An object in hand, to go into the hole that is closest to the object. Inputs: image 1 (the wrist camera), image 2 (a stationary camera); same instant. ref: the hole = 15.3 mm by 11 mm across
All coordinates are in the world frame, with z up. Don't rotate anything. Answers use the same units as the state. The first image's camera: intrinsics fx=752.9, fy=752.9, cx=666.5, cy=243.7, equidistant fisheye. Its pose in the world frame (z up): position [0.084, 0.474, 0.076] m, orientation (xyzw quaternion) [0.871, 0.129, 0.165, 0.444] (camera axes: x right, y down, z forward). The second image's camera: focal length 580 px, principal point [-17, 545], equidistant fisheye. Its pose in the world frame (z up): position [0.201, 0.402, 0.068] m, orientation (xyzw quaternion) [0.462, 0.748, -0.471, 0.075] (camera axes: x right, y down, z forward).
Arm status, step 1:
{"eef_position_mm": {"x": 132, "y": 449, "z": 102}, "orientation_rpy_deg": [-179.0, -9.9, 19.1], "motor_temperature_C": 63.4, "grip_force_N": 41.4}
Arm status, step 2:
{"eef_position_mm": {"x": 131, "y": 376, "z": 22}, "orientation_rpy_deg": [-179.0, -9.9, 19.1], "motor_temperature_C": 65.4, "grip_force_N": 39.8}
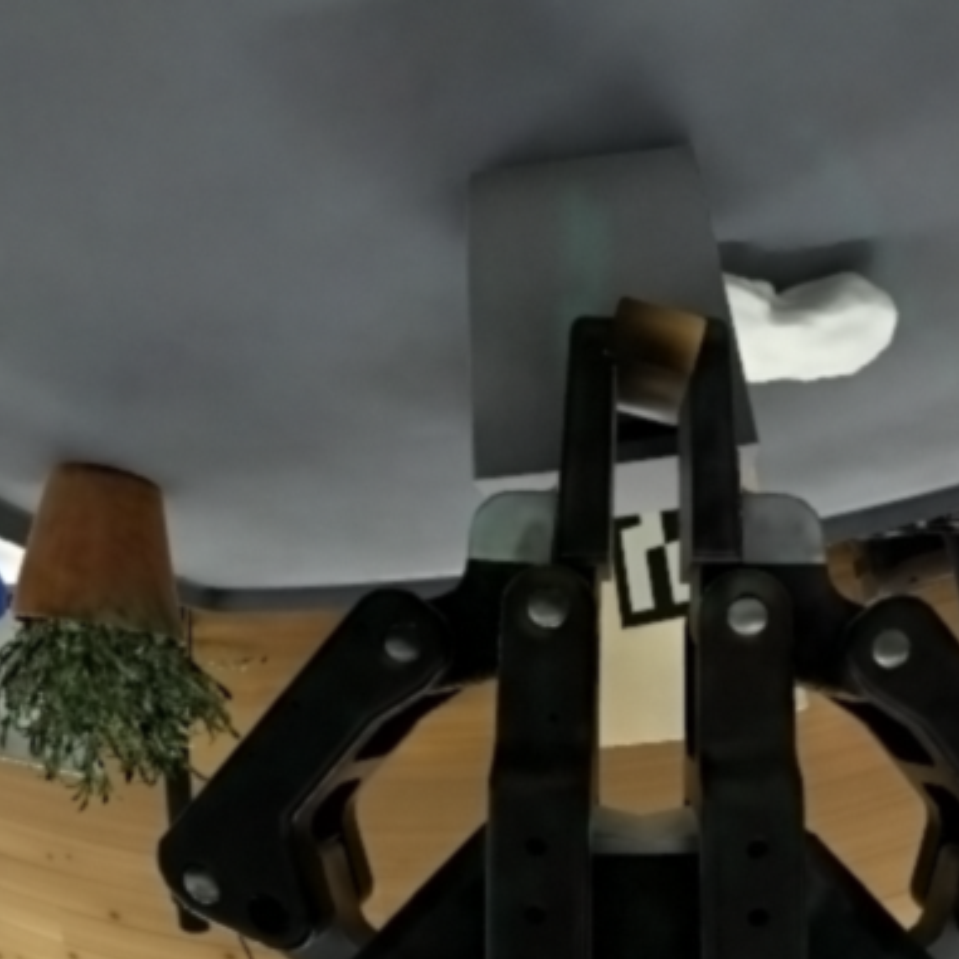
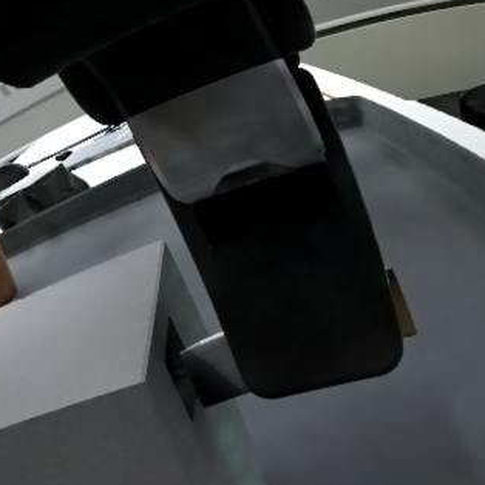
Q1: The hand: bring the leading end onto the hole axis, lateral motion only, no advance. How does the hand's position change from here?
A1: {"x": 0, "y": 0, "z": 2}
